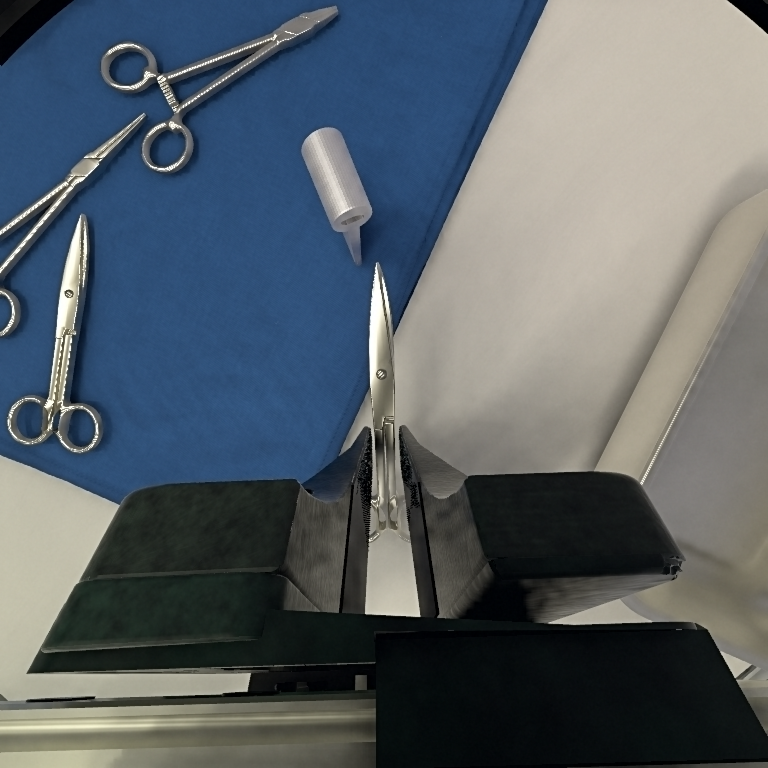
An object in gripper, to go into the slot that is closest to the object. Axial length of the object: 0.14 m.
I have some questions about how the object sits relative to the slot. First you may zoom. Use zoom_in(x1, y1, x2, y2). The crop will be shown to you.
zoom_in(280, 190, 430, 340)
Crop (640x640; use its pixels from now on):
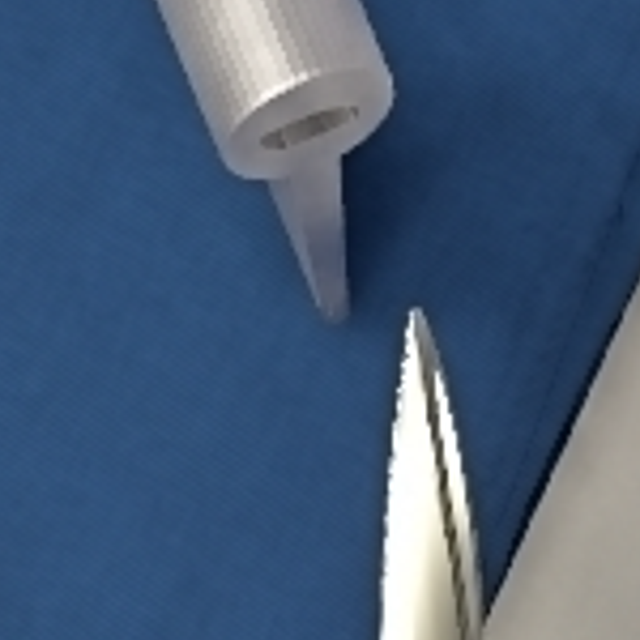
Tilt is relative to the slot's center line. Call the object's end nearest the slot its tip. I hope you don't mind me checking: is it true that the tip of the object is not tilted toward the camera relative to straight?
No
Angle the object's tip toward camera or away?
away
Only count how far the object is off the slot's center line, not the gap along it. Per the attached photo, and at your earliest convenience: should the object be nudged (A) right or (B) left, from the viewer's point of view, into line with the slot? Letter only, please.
B
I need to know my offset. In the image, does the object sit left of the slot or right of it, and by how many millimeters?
Right of it, 2.9 mm
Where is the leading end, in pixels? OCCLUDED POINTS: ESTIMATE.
(416, 307)
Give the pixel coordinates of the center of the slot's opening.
(309, 127)
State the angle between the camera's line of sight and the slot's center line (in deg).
66
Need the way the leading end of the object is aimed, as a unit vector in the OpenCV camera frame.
[-0.04, -0.96, -0.27]
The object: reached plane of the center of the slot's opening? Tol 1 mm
no
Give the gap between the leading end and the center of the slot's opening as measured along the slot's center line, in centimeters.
1.94
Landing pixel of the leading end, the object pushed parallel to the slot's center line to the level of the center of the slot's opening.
(338, 116)
